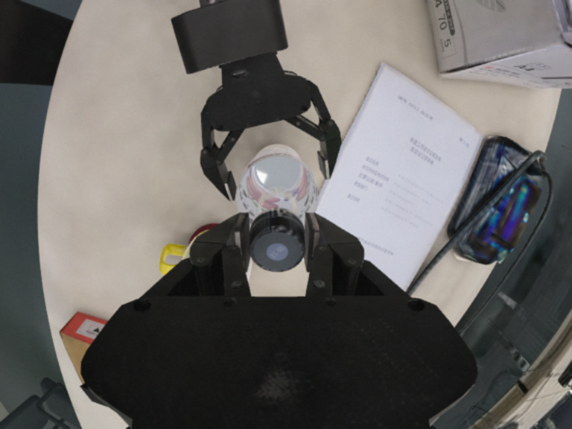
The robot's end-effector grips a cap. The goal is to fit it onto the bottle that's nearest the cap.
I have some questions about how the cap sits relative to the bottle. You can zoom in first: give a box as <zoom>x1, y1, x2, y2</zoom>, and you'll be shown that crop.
<zoom>240, 160, 360, 280</zoom>
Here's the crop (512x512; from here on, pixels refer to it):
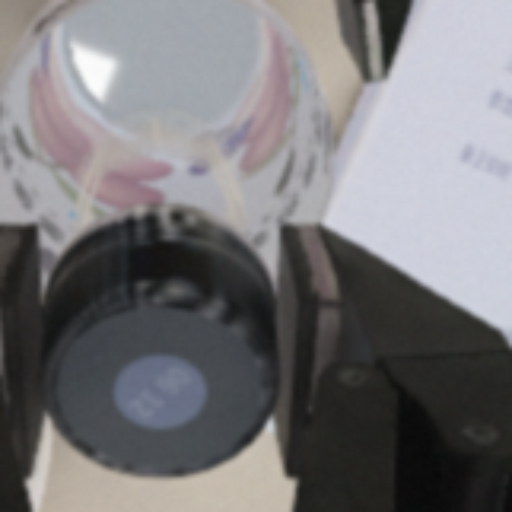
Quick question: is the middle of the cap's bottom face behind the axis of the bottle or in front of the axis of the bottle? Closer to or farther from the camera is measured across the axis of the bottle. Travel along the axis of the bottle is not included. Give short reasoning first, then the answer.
Leading end at (159, 303), bottle at (159, 228)
Gap along the axis ≈ 17.5 mm
Pushed straight on, it lands at (158, 260)
Its miss has a component of 32.2 px away from the viewer
Scale that way ≈ 6.25 px/mm
Offset = 32.2 / 6.25 = 5.2 mm
=> Behind
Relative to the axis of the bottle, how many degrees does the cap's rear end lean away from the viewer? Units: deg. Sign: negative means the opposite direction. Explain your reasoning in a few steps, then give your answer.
If it were straight, the cap would be seen about 22° from end-on
It's seen about 33° from end-on
Its rear end leans 33 - 22 = 11° away from the viewer, so its leading end points toward the viewer
=> +11
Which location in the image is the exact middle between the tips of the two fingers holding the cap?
(159, 315)
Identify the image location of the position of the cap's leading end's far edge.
(160, 395)
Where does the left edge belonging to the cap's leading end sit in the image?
(44, 303)
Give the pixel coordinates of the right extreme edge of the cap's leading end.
(274, 302)
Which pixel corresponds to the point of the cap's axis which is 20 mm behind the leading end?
(159, 390)
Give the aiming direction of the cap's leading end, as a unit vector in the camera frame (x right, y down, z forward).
[-0.03, -0.49, 0.87]
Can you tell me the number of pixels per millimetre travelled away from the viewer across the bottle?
6.3
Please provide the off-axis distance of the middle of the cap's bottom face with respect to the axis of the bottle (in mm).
5.1 mm
